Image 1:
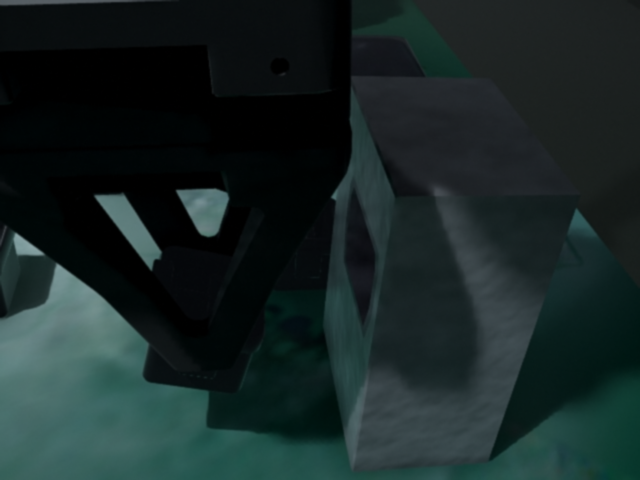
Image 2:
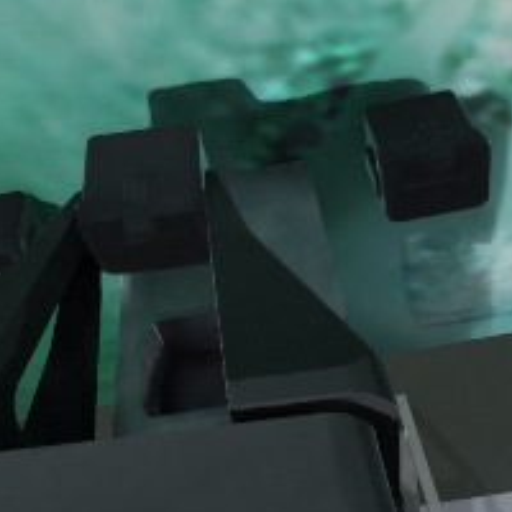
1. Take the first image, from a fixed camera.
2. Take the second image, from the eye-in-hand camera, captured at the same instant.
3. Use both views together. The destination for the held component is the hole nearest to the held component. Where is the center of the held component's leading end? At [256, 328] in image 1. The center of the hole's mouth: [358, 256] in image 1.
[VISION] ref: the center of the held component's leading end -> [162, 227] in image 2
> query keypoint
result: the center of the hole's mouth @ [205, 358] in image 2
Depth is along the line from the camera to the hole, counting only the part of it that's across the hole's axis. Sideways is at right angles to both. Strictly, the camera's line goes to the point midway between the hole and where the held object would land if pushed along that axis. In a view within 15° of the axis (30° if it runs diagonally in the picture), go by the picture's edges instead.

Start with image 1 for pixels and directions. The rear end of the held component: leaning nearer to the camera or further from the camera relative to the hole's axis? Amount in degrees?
nearer, 5°
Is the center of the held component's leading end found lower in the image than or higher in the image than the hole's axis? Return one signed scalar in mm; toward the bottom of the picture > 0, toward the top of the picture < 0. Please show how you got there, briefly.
Leading end at [256, 328], hole at [358, 256]
Gap along the axis ≈ 26.5 mm
Pushed straight in, it lands at [353, 324]
Its miss has a component of 68.3 px toward the bottom of the picture
Scale that way ≈ 3.74 px/mm
Offset = 68.3 / 3.74 = 18.3 mm
Answer: 18.3
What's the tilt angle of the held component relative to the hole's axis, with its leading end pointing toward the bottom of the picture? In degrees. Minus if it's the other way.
11
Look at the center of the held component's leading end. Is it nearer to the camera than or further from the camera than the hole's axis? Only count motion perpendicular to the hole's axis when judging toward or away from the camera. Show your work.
Image 1: leading end at [256, 328], hole at [358, 256]
Image 2: leading end at [162, 227], hole at [205, 358]
Let g be the gap along the axis, d the offset away from image 1's camera, and s the offset downward in image 1
s ≈ 18.3 mm
In image 1 it looks 28.0 mm out along the axis: 0.98 g + 0.2 d - 0.01 s = 28.0
In image 2 it looks 3.4 mm across the axis (right is positive): 0.93 d - 0.37 s = 3.4
Solving: g = 26.5 mm, d = 10.9 mm
Answer: further
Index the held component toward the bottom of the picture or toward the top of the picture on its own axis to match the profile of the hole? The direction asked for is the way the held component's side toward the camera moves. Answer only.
up
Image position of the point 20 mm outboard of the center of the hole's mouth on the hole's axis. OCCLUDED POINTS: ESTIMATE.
[282, 257]
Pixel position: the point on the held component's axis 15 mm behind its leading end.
[201, 319]
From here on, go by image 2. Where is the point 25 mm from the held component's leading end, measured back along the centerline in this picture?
[141, 178]
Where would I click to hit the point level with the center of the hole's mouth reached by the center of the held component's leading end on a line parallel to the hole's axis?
[187, 287]
